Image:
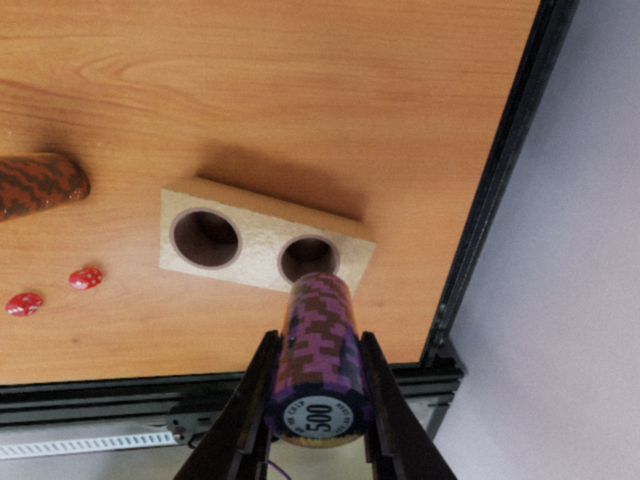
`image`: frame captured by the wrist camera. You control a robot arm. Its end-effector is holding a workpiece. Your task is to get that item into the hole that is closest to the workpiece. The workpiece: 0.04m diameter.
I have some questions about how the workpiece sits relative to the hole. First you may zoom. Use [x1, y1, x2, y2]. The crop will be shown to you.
[190, 200, 470, 480]
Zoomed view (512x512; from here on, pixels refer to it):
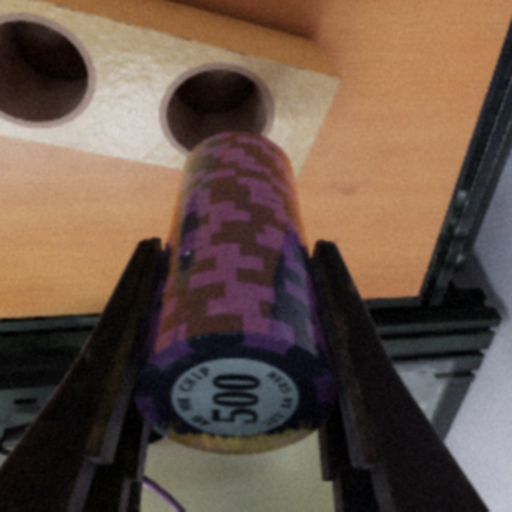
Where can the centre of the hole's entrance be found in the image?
(217, 115)
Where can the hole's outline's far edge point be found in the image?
(222, 157)
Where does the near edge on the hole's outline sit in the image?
(212, 69)
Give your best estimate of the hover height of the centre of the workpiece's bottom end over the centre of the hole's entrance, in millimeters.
37 mm
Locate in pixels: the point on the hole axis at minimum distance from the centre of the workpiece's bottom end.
(222, 169)
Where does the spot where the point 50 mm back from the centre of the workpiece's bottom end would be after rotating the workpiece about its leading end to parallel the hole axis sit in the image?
(255, 314)
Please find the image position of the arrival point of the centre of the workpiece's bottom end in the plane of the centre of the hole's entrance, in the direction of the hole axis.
(230, 124)
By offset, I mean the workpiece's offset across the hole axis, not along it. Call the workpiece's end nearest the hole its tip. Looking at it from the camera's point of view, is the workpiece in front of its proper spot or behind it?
behind
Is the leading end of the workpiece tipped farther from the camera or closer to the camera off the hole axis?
farther
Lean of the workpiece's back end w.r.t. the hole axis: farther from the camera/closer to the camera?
closer
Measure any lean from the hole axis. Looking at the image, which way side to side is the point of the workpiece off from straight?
Right
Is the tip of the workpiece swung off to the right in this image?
Yes.
